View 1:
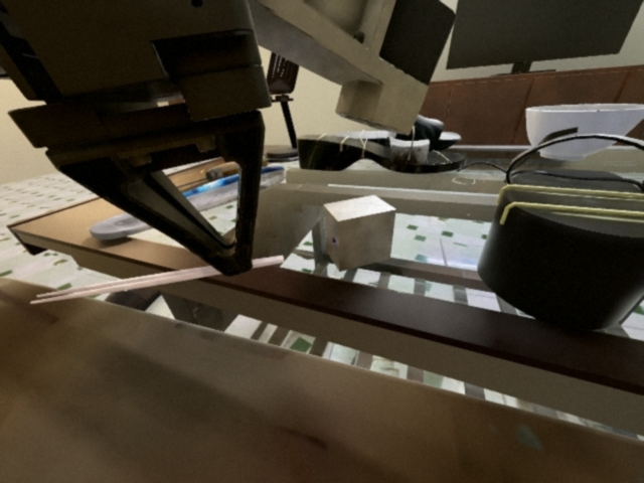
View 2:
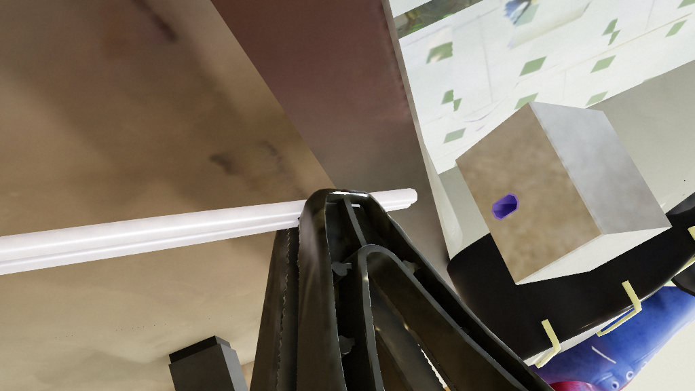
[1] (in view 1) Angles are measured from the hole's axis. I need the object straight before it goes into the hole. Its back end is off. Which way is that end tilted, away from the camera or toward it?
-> Toward the camera.

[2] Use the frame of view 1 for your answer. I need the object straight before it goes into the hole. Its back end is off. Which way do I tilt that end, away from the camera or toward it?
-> Away from the camera.

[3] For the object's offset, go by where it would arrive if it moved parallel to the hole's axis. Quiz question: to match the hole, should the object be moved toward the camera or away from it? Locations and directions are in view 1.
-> Toward it

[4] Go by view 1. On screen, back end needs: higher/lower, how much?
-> Lower, 4°

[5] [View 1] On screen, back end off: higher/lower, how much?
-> Higher, 4°

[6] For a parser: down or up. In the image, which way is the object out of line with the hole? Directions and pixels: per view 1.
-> down
